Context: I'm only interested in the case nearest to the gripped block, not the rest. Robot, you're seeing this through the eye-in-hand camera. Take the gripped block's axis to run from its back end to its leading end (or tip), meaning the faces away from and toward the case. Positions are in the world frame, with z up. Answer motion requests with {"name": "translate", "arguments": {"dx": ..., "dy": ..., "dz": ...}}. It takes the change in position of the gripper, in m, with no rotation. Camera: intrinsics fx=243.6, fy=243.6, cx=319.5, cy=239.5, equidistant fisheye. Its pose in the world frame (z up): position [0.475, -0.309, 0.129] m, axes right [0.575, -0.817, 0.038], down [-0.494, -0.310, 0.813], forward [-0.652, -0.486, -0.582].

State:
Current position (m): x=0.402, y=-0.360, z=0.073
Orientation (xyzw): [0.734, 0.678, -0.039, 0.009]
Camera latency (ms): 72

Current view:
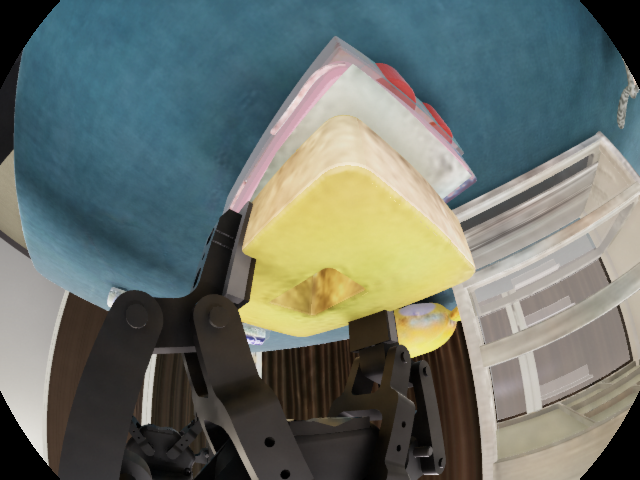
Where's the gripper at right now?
x=0.402, y=-0.360, z=0.073
